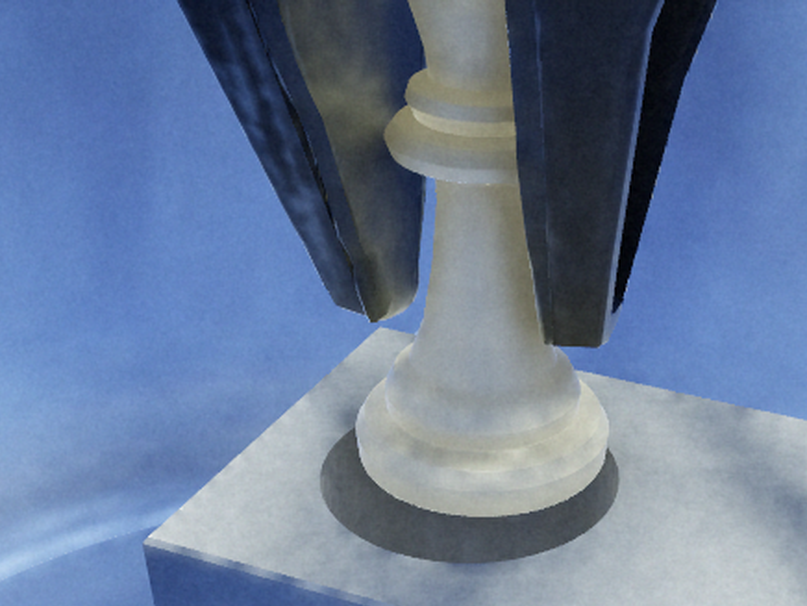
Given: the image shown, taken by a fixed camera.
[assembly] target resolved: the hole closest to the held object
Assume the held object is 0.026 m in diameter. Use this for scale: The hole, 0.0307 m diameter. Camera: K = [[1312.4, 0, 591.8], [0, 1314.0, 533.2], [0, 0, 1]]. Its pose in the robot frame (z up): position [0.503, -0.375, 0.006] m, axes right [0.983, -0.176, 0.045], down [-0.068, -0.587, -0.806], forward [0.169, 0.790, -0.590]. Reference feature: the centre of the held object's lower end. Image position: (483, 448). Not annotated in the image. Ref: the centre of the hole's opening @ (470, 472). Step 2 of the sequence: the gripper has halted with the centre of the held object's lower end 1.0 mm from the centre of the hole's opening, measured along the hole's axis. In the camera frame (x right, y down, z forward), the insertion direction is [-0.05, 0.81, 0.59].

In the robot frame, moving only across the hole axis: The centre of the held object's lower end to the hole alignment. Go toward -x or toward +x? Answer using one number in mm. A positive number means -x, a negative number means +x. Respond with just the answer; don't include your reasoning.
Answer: 2

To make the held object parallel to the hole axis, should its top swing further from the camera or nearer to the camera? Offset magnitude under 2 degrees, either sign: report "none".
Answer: none

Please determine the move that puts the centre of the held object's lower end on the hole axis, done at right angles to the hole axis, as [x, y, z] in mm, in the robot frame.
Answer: [-1.6, -2.9, 0.0]

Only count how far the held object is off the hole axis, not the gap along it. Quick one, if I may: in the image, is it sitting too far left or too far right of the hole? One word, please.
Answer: right

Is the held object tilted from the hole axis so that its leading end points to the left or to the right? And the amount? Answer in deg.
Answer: 0 degrees

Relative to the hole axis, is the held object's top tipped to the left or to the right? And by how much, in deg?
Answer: 0 degrees

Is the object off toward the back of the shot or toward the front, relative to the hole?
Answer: Toward the back

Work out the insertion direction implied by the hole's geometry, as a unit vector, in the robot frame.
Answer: [0.00, 0.00, -1.00]

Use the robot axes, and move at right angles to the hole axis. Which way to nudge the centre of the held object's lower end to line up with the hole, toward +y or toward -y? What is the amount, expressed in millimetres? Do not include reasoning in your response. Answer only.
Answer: -y, 3 mm

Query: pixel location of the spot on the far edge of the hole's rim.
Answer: (470, 397)

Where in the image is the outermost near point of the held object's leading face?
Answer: (484, 518)

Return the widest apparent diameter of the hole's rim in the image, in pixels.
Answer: 300 px

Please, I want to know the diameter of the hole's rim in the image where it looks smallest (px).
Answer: 165 px

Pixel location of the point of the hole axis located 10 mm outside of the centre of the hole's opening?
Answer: (470, 388)

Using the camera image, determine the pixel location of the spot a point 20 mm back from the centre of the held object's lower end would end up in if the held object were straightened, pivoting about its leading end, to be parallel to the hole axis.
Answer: (482, 272)

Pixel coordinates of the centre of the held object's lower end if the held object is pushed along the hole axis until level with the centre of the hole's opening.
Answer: (483, 456)
